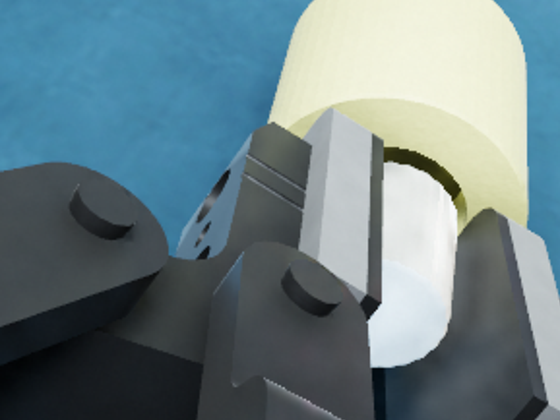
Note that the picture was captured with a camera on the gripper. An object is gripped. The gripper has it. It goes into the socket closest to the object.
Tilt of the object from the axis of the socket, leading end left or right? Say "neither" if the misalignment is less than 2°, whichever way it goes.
neither
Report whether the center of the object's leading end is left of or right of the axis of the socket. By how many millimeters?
0.2 mm right
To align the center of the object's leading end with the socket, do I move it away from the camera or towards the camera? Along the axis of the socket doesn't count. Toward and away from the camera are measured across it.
Away
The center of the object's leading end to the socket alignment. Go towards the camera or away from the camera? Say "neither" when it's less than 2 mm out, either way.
Away
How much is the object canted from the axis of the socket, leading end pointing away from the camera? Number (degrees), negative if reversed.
0
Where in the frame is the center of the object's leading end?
(388, 216)
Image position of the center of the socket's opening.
(387, 210)
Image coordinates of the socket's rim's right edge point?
(467, 222)
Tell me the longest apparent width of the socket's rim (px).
160
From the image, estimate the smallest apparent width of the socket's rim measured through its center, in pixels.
125
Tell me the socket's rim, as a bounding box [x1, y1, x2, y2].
[308, 146, 467, 271]
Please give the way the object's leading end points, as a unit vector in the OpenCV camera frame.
[0.13, -0.48, 0.87]
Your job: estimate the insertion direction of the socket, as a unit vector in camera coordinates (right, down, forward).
[0.12, -0.48, 0.87]
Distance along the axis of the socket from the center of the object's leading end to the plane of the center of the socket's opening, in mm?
4.2 mm
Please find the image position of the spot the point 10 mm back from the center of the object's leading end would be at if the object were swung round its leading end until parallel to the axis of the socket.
(381, 274)
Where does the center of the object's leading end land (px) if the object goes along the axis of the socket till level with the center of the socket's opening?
(391, 193)
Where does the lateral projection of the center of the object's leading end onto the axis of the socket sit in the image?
(384, 233)
